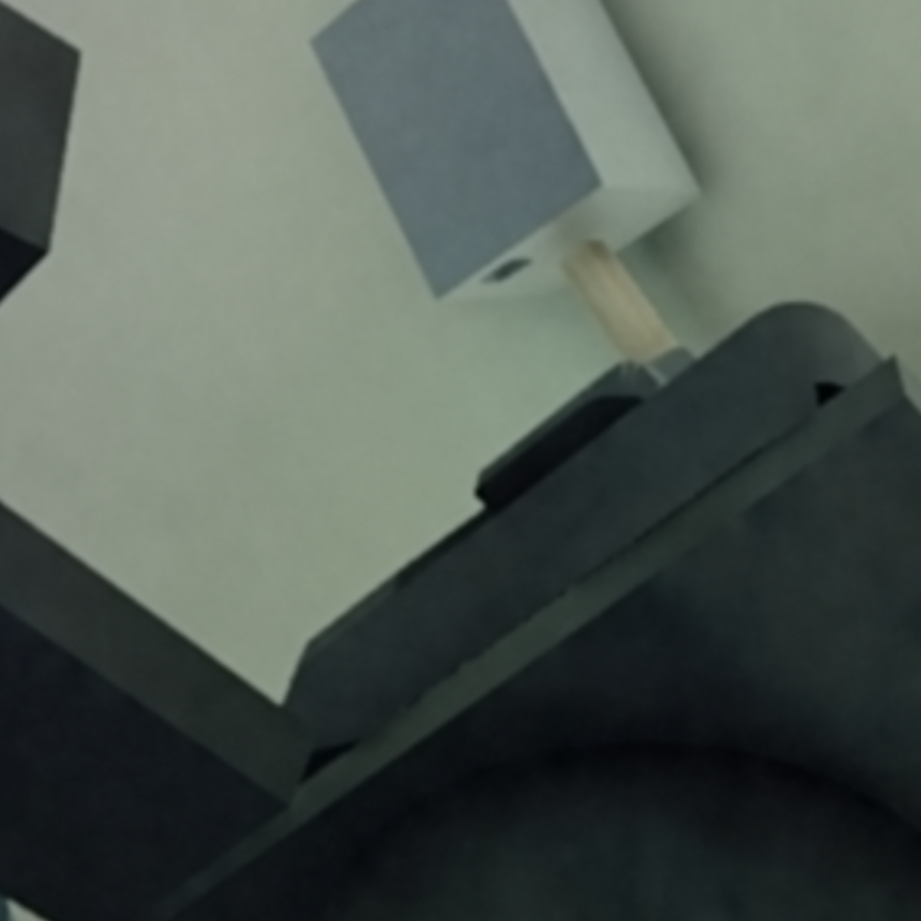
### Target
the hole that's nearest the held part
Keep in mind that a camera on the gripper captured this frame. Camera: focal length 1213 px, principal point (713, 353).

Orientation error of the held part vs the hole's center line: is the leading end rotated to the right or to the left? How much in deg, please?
Left, 8°

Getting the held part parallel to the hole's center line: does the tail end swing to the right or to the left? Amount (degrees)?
Left, 8°
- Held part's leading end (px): (579, 252)
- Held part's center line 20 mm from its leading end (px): (649, 351)
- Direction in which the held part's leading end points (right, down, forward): [-0.57, -0.81, 0.15]
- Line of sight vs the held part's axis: 74°
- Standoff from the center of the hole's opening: 2.4 mm
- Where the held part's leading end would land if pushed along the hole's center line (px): (572, 239)
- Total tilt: 8°
